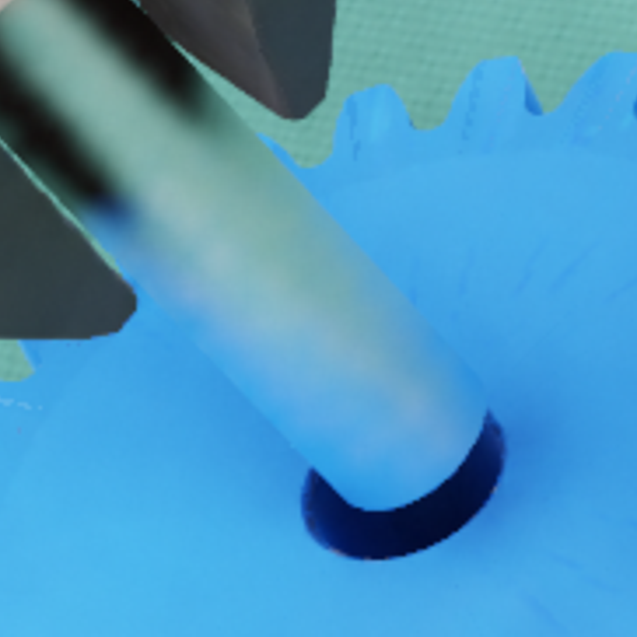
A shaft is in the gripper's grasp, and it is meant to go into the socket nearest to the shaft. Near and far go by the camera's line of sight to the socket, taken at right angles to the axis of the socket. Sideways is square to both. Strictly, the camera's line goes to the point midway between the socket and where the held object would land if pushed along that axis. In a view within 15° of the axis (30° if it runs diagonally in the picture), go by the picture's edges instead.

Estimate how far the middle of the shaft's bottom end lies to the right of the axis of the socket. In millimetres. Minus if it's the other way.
1.7

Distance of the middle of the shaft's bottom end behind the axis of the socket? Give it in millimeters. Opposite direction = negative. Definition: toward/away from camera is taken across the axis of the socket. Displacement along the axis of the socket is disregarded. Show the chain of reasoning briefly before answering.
Leading end at (414, 440), socket at (403, 476)
Gap along the axis ≈ 4.9 mm
Pushed straight in, it lands at (439, 489)
Its miss has a component of 27.5 px toward the viewer
Scale that way ≈ 10.11 px/mm
Offset = 27.5 / 10.11 = 2.7 mm
Final answer: -2.7
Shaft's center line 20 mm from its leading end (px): (243, 258)
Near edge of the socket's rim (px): (435, 538)
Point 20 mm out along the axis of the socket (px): (298, 275)
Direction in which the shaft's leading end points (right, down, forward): [0.52, 0.63, 0.57]
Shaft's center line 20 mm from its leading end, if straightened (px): (308, 235)
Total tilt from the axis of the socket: 14°
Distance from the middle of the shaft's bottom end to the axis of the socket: 3.2 mm
